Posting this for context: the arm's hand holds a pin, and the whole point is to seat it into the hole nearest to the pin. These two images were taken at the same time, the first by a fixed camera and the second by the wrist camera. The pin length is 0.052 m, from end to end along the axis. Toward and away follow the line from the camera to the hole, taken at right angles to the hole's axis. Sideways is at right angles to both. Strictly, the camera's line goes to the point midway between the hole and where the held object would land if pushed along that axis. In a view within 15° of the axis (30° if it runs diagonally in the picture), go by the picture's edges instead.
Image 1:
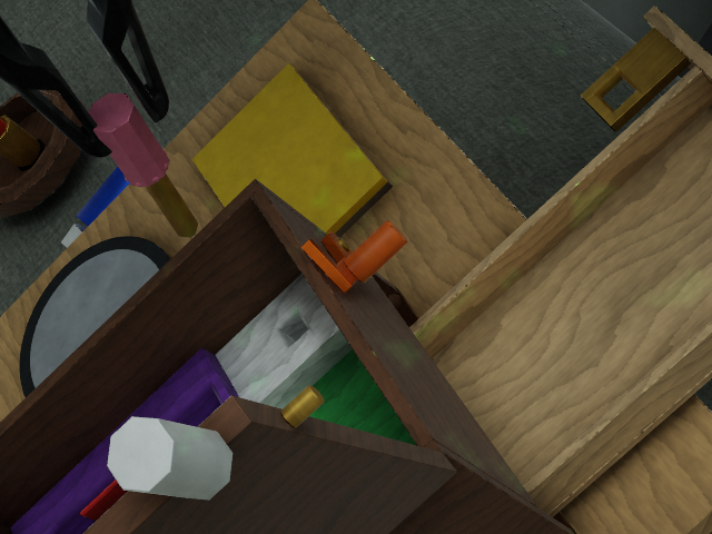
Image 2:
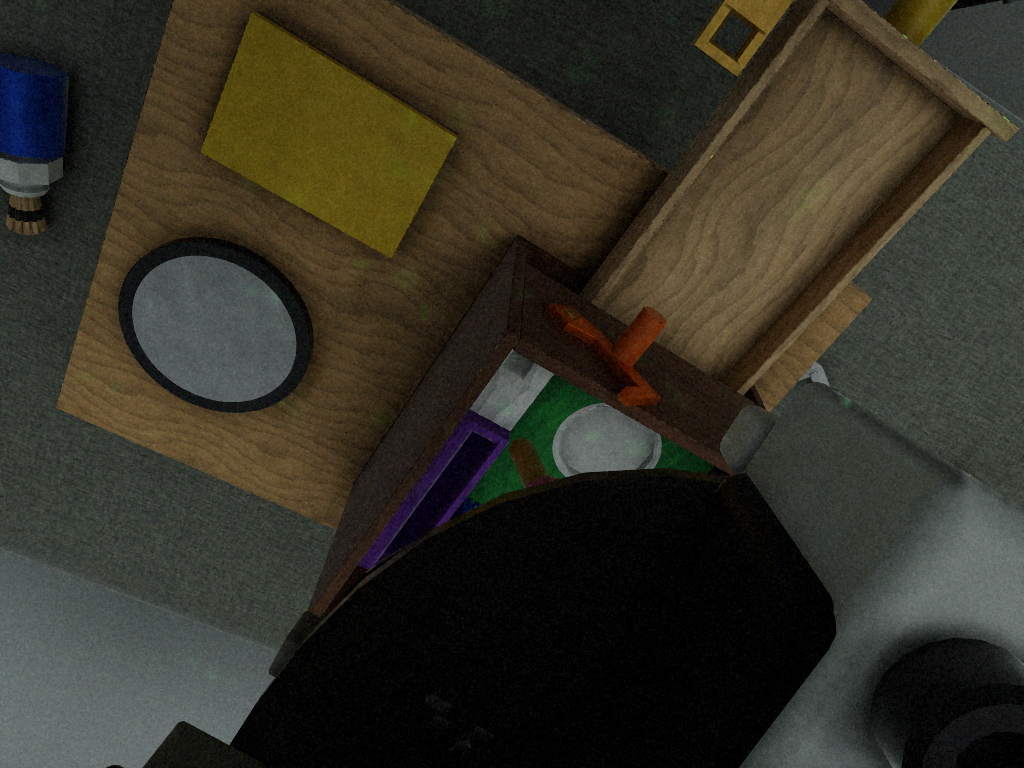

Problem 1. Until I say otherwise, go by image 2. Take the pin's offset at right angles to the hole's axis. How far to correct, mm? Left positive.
1.7 mm

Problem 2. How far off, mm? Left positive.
-1.7 mm

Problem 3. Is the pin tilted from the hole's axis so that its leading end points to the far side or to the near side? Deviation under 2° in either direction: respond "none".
far side

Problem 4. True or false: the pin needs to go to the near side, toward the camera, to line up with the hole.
False

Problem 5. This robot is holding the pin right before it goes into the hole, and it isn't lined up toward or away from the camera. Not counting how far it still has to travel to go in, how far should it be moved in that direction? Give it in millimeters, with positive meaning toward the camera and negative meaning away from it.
-5.6 mm

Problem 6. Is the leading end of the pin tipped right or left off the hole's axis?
left

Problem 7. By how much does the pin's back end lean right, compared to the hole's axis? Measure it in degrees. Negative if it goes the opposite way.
13

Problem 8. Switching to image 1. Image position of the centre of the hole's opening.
(292, 328)

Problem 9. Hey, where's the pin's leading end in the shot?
(190, 232)

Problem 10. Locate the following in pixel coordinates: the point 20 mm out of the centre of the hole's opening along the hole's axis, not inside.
(250, 300)

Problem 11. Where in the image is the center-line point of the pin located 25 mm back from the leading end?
(153, 178)

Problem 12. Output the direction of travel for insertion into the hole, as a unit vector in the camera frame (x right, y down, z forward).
[0.53, 0.41, 0.74]

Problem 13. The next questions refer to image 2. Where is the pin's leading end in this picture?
(518, 444)

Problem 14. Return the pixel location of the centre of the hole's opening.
(518, 363)

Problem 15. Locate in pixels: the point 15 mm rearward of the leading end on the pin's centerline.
(531, 470)

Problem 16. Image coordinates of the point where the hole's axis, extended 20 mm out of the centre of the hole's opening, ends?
(515, 395)

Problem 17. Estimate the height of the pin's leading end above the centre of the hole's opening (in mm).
52.7

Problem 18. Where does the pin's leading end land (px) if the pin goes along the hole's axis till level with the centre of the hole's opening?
(524, 348)

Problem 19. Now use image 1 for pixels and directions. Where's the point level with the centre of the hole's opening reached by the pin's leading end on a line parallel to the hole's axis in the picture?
(305, 311)

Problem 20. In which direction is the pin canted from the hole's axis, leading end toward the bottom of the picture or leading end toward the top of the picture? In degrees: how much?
13° down
